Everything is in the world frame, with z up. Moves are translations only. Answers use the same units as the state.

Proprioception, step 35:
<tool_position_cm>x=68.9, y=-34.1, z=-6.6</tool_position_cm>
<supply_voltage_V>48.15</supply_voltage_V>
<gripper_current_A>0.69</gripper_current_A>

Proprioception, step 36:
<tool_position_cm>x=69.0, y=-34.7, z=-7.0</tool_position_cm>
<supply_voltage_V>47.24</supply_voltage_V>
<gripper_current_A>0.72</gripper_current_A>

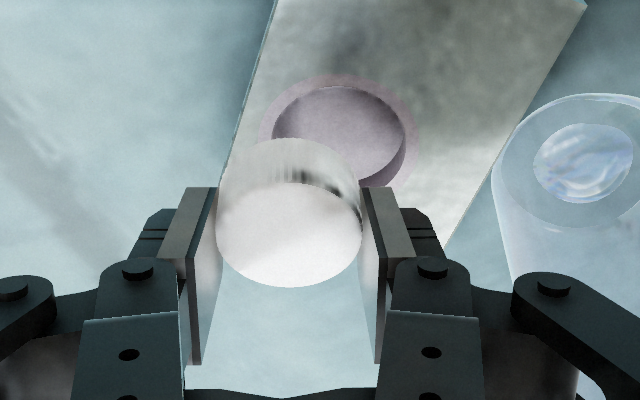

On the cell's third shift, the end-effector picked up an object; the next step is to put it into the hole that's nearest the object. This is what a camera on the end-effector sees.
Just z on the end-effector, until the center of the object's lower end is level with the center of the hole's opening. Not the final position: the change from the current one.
x=0.0, y=0.0, z=-3.0
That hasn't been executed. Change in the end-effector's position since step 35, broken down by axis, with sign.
x=0.1, y=-0.6, z=-0.4
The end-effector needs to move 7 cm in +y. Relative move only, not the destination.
x=0.0, y=7.0, z=0.0
